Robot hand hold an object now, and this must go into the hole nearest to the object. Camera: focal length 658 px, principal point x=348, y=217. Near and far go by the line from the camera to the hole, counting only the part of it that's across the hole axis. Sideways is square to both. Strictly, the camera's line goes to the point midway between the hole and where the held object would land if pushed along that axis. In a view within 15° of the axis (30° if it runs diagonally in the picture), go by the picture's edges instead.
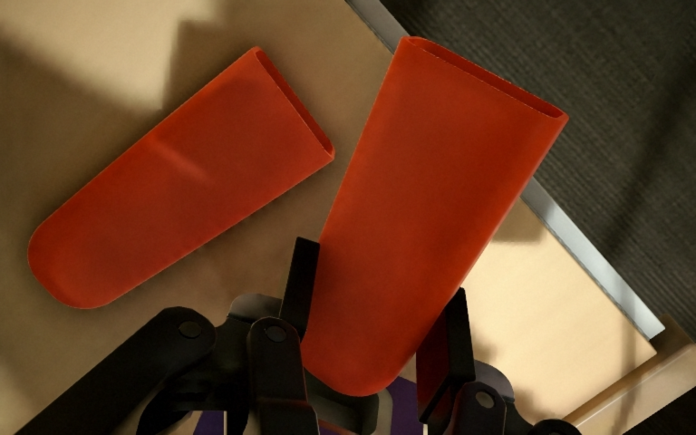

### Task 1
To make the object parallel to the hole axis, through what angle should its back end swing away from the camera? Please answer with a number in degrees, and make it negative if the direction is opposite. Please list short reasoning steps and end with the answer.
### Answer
If it were straight, the object would be seen about 46° from end-on
It's seen about 53° from end-on
Its back end leans 53 - 46 = 7° away from the camera, so its leading end points toward the camera
=> -7
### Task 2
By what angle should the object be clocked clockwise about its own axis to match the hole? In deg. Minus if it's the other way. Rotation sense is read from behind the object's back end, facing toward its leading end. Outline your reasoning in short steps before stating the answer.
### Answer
Across its leading end, its midline runs from x=306, y=354 to x=355, y=390
Matched to the hole, that would run from x=302, y=361 to x=359, y=383
So it's rolled about 24° clockwise
=> -24
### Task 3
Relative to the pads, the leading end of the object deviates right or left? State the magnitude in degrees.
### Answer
left, 3°
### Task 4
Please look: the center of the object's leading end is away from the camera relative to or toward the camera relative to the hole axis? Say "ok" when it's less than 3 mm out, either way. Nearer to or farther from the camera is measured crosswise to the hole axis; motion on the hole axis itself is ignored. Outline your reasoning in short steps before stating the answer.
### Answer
Leading end at x=330, y=372, hole at x=320, y=391
Gap along the axis ≈ 1.4 mm
Pushed straight in, it lands at x=329, y=374
Its miss has a component of 18.6 px away from the camera
Scale that way ≈ 2.33 px/mm
Offset = 18.6 / 2.33 = 8.0 mm
=> away
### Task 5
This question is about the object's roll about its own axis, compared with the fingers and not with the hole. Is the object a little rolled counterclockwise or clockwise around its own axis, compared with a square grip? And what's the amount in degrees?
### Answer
clockwise, 27°
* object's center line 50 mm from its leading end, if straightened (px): x=398, y=257
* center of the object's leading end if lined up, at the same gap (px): x=321, y=388
